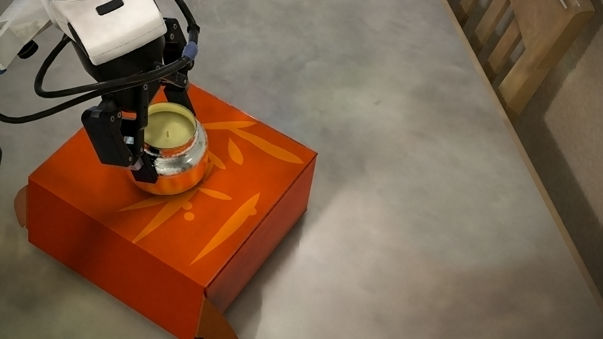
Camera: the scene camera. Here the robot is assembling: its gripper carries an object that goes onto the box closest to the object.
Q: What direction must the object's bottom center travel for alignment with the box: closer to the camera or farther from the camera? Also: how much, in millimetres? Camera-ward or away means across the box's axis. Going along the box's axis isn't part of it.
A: Closer, 15.0 mm

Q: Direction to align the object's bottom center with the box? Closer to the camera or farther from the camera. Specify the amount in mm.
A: Closer, 15.0 mm

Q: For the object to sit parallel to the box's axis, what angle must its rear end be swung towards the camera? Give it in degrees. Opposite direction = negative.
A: 0
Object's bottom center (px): [166, 164]
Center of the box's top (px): [163, 178]
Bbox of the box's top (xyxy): [26, 83, 296, 288]
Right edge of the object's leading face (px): [206, 163]
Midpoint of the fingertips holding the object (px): [169, 153]
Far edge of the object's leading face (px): [165, 133]
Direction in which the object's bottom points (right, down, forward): [-0.11, 0.61, 0.79]
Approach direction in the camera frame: [-0.10, 0.61, 0.79]
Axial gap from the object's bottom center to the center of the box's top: 3.3 mm
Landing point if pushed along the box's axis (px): [166, 166]
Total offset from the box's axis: 15.2 mm
